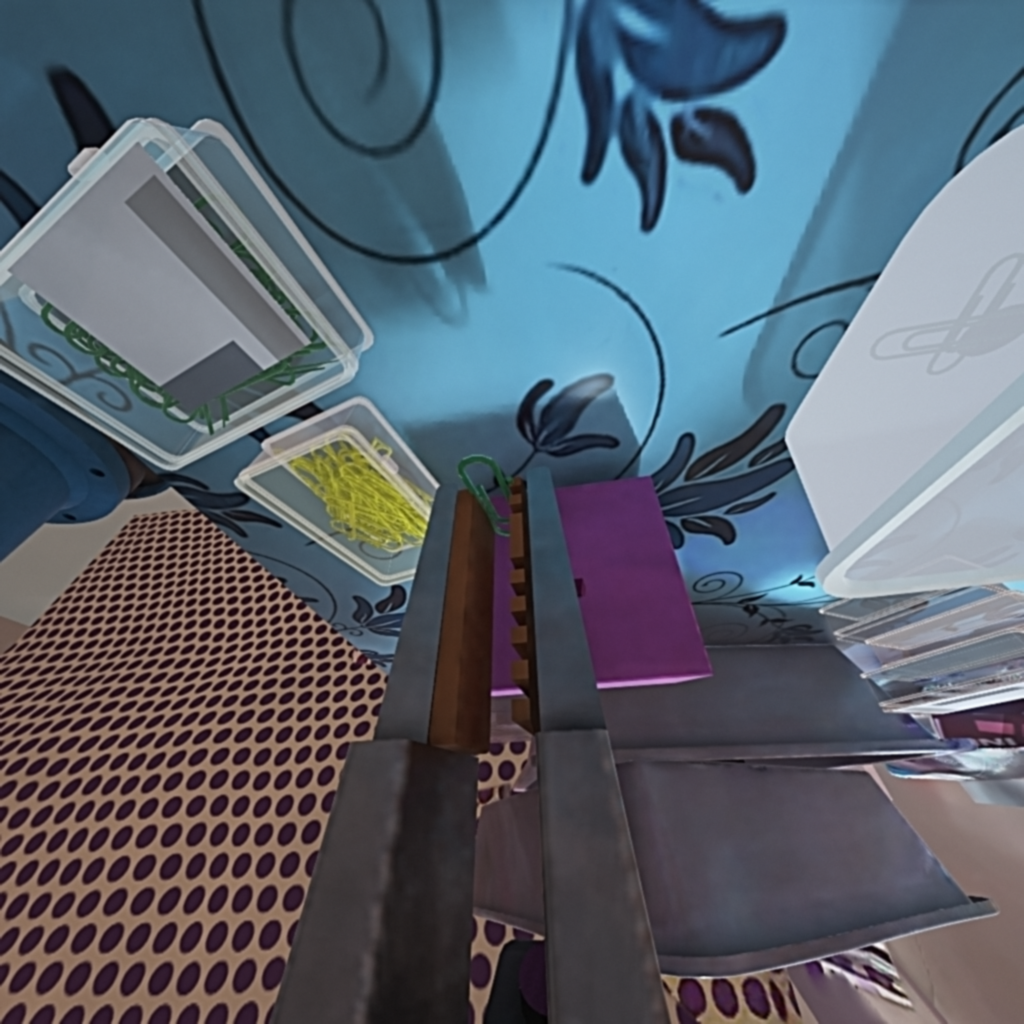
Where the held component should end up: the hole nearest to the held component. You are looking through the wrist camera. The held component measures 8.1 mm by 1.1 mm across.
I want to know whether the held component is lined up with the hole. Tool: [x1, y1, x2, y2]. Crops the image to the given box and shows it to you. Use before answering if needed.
[420, 390, 660, 630]
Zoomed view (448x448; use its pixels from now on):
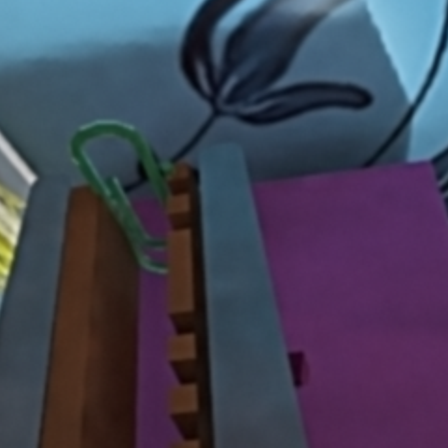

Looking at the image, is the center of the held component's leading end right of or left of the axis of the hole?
left

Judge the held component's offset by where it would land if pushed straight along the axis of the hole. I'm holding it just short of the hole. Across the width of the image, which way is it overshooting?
To the left.

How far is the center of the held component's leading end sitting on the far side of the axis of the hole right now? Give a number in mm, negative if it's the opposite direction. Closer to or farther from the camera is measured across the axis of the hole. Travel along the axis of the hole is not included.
5.1

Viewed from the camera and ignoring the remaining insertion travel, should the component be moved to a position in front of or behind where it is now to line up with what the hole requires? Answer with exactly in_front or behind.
in_front

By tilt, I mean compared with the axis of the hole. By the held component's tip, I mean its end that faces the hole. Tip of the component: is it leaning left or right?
Right.

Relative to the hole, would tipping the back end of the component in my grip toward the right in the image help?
Yes

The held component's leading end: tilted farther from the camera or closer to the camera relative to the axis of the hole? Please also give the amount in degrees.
farther, 0.6°

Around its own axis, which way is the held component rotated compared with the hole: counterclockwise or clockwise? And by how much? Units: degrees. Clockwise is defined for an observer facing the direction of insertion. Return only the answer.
clockwise, 1.3°

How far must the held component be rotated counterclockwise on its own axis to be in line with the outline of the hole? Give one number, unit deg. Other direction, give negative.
1.3

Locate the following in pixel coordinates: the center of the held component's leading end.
(178, 269)

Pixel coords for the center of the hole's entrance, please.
(270, 371)

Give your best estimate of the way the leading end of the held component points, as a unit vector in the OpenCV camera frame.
[0.21, 0.46, 0.86]

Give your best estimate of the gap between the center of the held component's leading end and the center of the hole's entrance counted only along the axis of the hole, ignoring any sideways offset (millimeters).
32.2 mm

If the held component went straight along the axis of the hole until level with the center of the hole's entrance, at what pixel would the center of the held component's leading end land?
(207, 352)
